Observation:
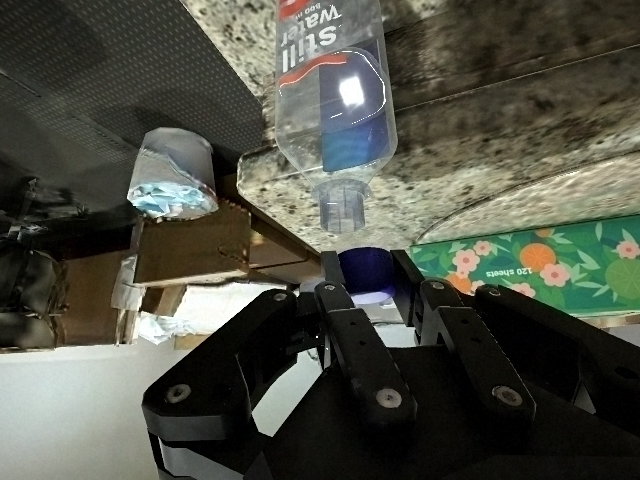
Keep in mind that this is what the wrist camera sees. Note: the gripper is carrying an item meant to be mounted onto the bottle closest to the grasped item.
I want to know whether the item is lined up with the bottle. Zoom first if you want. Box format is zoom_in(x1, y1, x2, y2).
zoom_in(280, 190, 420, 330)
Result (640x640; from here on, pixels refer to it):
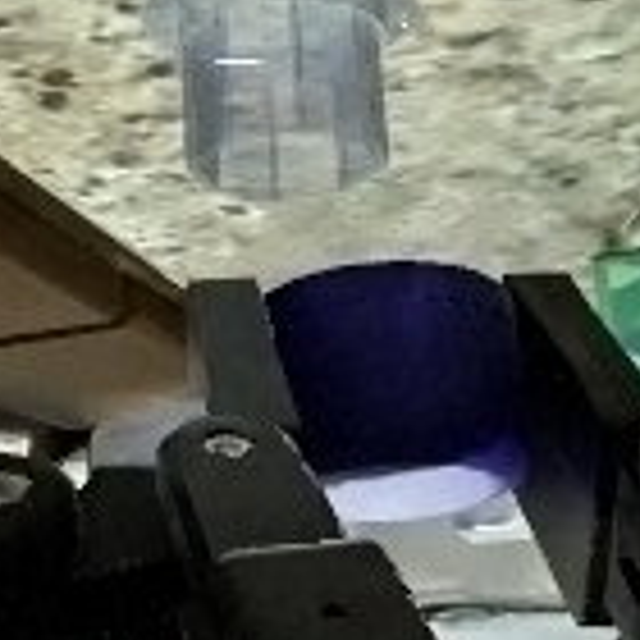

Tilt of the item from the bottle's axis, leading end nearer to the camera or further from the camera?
further

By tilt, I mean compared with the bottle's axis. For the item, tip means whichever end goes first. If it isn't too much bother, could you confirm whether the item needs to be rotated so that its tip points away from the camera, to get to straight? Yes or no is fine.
No

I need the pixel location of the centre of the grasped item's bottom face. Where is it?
(378, 312)

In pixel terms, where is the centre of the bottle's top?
(288, 166)

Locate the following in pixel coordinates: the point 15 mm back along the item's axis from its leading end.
(390, 443)

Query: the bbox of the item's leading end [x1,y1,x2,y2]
[248, 259, 512, 358]

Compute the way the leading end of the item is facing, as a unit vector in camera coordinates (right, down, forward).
[-0.03, -0.91, 0.42]

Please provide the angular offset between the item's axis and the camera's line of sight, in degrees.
68.6

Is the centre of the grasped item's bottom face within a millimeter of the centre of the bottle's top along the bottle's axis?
no

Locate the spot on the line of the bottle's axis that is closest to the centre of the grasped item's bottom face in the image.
(297, 321)

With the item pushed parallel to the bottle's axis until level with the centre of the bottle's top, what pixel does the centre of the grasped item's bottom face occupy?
(366, 156)
